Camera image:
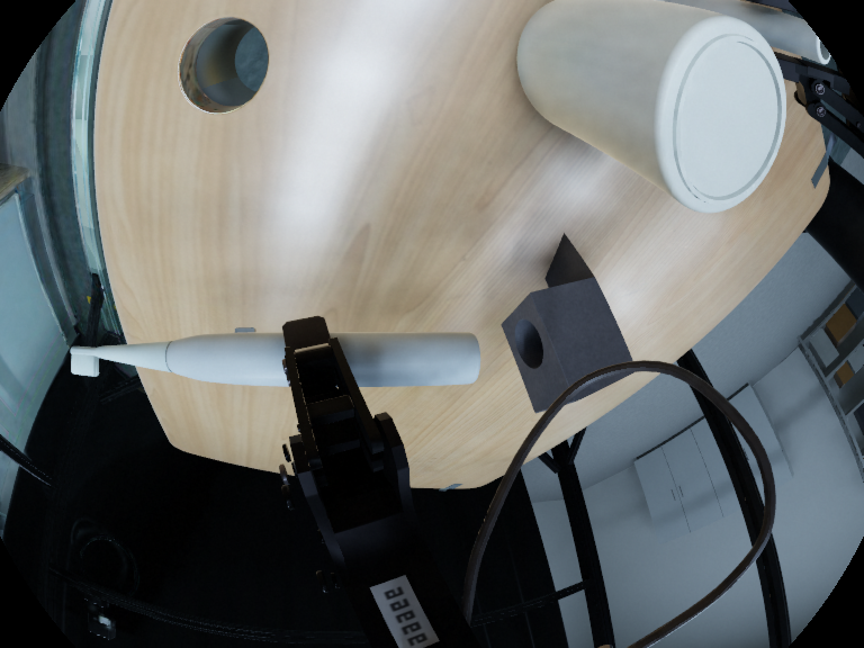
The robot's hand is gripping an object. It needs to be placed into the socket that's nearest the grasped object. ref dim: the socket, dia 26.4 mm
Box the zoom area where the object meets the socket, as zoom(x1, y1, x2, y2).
zoom(330, 230, 620, 520)
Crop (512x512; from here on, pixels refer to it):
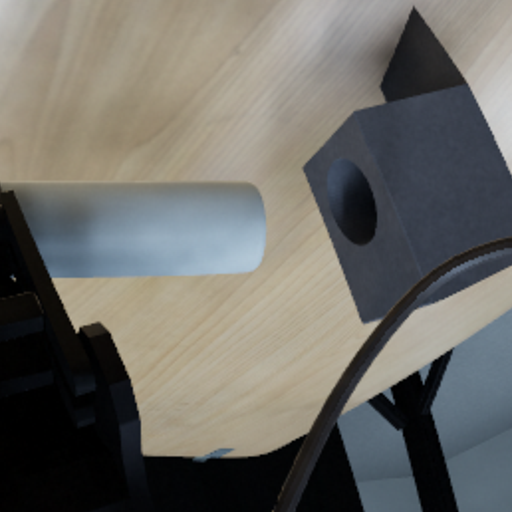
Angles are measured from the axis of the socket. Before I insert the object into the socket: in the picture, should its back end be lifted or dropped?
Dropped
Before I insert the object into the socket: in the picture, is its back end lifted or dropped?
Lifted
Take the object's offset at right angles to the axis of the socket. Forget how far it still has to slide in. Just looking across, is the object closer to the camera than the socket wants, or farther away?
closer
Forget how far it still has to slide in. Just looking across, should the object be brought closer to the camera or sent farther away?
farther away
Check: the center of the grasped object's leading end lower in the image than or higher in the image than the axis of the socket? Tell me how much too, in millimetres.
higher, 2 mm
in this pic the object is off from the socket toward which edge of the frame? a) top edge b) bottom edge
a
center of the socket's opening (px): x=350, y=202
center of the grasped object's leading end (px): x=252, y=226
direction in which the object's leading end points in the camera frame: [0.98, 0.00, 0.22]
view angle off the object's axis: 70°
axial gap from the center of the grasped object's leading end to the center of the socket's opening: 33 mm
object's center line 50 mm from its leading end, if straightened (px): x=67, y=278
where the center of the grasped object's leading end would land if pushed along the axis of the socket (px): x=354, y=194
